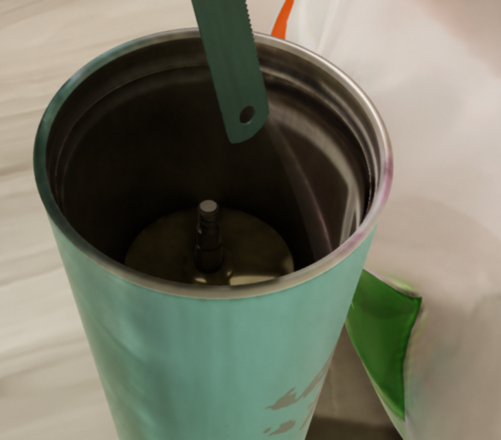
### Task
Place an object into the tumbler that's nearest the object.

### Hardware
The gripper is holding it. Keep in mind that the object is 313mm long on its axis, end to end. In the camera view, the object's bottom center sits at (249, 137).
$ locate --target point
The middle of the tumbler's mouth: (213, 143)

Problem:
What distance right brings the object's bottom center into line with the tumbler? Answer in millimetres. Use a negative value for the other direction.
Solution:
-9.1

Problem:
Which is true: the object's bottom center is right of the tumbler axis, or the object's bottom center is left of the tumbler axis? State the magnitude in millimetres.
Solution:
Right, 9.1 mm

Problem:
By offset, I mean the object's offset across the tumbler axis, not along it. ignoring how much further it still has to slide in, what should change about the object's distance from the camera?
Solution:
make it farther

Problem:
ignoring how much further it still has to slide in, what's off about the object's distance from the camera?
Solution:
it's too close

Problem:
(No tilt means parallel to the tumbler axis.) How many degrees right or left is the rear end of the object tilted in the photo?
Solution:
13.4° left.

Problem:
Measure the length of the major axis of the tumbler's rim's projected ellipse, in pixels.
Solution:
341 px

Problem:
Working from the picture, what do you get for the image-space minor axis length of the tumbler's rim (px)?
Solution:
252 px

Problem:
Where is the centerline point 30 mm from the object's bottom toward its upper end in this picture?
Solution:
(227, 46)

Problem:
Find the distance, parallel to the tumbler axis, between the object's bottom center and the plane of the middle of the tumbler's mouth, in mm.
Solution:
4.9 mm

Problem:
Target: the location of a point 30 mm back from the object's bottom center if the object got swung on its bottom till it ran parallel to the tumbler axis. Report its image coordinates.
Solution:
(257, 47)

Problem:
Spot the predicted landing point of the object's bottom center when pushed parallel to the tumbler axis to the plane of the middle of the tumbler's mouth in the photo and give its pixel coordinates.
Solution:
(248, 150)

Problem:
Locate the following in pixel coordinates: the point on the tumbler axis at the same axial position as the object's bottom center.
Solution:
(213, 130)
